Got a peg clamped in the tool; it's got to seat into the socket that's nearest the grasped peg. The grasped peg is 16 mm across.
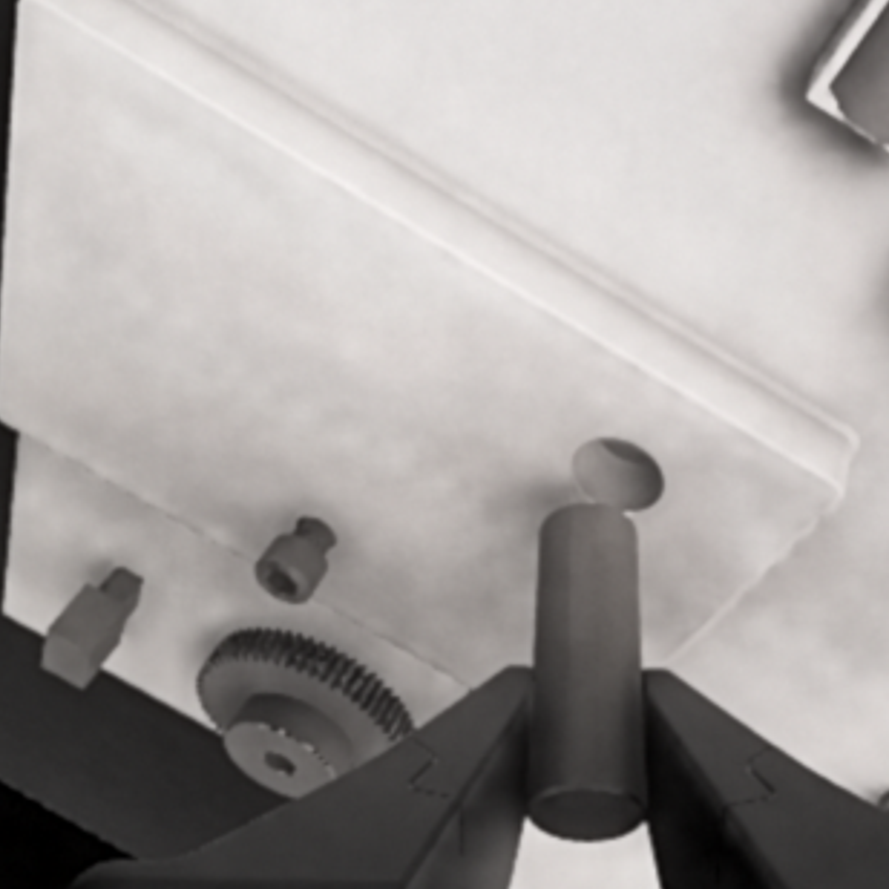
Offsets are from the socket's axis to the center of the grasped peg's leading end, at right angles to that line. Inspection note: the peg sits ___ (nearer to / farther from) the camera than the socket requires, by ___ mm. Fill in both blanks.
Nearer to, 2.4 mm
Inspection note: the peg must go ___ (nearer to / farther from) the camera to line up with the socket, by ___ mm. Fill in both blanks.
Farther from, 2.4 mm
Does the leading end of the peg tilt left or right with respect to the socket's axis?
Left
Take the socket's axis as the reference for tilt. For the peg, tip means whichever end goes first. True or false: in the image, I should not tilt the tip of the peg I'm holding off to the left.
True
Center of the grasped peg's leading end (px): (588, 533)
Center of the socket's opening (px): (616, 476)
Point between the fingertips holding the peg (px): (592, 687)
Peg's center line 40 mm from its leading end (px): (586, 754)
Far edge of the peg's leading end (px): (575, 563)
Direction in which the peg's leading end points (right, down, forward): [0.03, -0.72, 0.69]
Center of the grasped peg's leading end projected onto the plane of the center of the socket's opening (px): (617, 466)
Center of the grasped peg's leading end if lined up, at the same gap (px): (587, 543)
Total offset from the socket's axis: 2.5 mm
